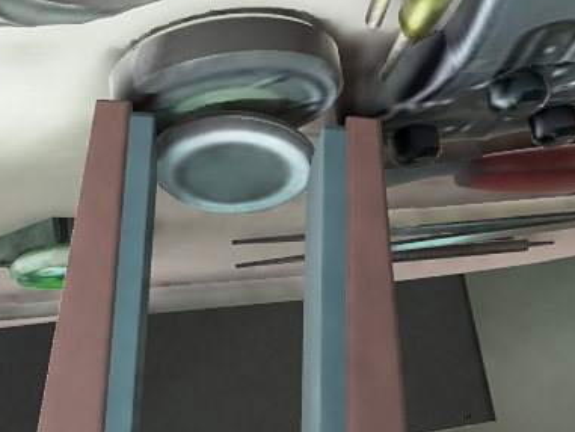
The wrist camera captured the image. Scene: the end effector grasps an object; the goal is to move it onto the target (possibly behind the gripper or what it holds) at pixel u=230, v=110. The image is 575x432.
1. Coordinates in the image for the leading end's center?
(234, 156)

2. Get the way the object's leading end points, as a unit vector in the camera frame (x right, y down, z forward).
[-0.02, -0.84, 0.54]

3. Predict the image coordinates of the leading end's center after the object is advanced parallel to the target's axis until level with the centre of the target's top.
(229, 127)

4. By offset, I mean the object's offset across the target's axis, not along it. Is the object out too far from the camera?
Yes

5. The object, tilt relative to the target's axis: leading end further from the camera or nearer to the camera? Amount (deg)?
further, 17 degrees

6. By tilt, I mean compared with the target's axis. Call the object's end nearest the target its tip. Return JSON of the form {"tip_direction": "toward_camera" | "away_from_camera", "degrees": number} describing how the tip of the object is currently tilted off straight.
{"tip_direction": "away_from_camera", "degrees": 17}

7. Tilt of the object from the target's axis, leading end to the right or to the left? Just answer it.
right

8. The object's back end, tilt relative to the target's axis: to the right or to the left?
left
